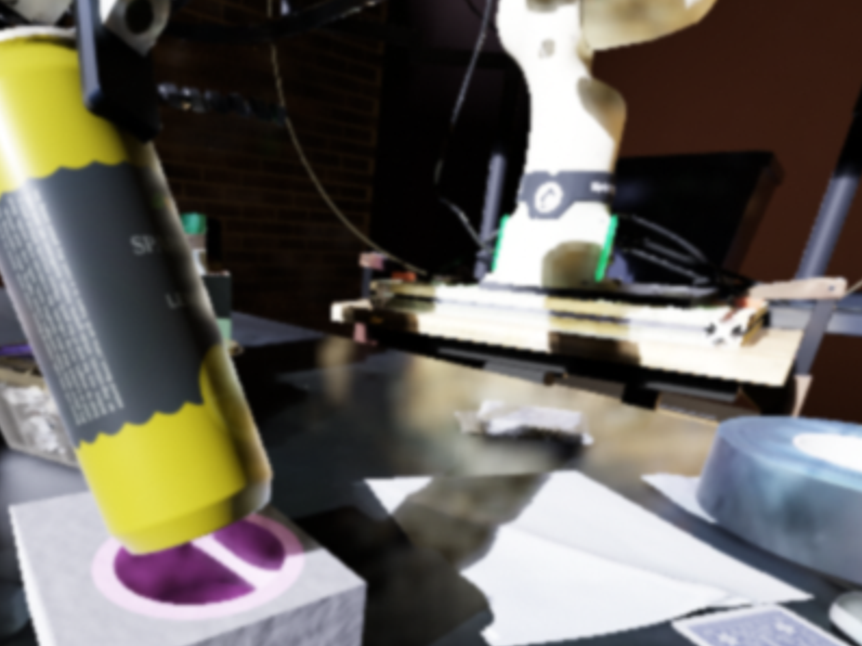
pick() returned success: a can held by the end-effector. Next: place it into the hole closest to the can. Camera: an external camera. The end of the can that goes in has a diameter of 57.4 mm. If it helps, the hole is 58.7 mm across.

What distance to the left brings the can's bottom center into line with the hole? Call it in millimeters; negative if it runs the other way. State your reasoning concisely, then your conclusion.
Bottom at (201, 524), hole at (201, 554)
Gap along the axis ≈ 12.1 mm
Pushed straight in, it lands at (202, 555)
Its miss has a component of 1.3 px to the right
Scale that way ≈ 2.91 px/mm
Offset = 1.3 / 2.91 = 0.4 mm
=> +0.4
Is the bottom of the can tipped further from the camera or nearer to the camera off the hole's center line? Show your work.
If it were straight, the can would be seen about 62° from end-on
It's seen about 81° from end-on
Its upper end leans 81 - 62 = 19° further from the camera, so its bottom points nearer to the camera
=> nearer
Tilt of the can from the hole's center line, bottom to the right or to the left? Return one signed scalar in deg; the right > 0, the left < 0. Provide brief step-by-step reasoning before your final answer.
Bottom at (201, 524)
50 mm back along its center line: (147, 384)
If it were straight, that would be at (195, 380)
The difference has a component of 50.3 px to the left
At about 3.23 px/mm, that's 50.3 / 3.23 = 15.6 mm
Its upper end leans asin(15.6 / 50) = 18° that way, so its bottom points to the right
=> +18
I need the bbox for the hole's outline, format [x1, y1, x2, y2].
[113, 515, 285, 605]
